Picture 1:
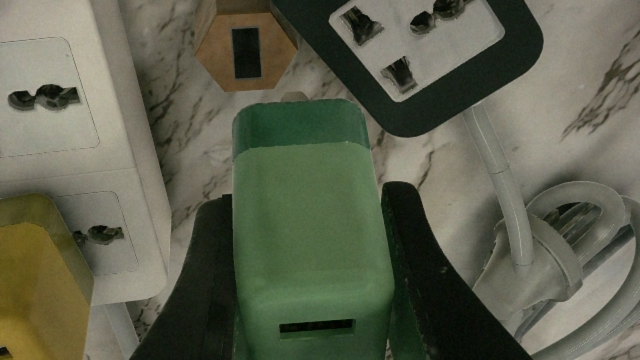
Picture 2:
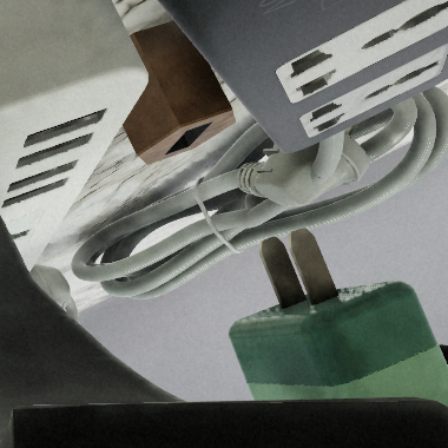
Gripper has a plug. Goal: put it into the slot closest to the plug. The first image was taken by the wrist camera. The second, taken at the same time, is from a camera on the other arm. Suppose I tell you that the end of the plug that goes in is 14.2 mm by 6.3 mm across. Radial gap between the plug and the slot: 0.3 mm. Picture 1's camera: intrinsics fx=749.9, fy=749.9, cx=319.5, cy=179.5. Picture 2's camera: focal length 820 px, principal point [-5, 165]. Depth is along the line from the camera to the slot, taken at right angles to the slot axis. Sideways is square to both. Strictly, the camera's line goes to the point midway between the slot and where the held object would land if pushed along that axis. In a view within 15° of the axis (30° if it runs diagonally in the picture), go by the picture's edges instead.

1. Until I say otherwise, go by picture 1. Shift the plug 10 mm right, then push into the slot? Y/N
No. That move goes the wrong way. Tilt the plug's back end 7° towards the camera, pivoting on its leading end. Shift the plug 10 mm left. Then guide it straight in.
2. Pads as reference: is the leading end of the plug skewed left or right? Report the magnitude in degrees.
0°
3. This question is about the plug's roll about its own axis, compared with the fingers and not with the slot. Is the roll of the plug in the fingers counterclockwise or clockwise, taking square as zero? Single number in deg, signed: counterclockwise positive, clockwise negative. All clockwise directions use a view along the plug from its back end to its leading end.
-1
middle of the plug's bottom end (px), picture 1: [294, 113]
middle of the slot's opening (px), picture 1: [246, 53]
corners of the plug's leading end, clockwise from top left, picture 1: [281, 91], [305, 90], [306, 134], [284, 136]
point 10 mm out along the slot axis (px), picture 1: [248, 75]
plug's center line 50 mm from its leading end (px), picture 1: [311, 298]
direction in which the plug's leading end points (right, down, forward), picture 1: [-0.09, -0.75, 0.66]
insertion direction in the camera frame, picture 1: [-0.11, -0.65, 0.75]
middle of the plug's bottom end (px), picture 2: [281, 234]
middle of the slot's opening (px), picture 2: [187, 138]
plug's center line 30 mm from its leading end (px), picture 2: [334, 363]
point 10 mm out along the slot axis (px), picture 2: [207, 177]
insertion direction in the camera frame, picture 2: [-0.38, -0.88, 0.28]
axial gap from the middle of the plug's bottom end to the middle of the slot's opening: 28 mm
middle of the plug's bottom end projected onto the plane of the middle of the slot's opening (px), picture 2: [224, 125]
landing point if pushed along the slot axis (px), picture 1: [285, 50]
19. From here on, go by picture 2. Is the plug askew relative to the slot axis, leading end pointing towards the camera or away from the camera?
towards
